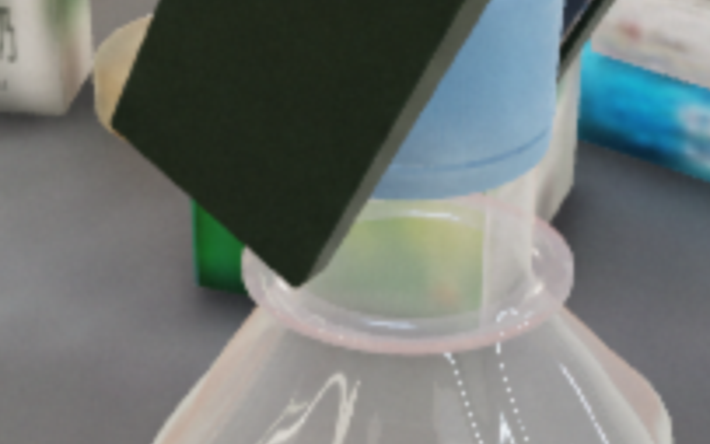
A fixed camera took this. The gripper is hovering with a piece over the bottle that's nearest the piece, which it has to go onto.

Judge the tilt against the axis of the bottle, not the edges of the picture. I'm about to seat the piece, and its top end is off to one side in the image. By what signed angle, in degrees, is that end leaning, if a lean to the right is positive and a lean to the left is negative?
2.3°
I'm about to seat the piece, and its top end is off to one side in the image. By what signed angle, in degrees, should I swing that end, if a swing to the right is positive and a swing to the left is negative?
-2.3°
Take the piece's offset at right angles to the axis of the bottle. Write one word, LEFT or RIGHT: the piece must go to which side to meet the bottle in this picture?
RIGHT
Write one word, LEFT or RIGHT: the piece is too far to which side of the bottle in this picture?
LEFT
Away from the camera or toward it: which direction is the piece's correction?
Toward the camera.
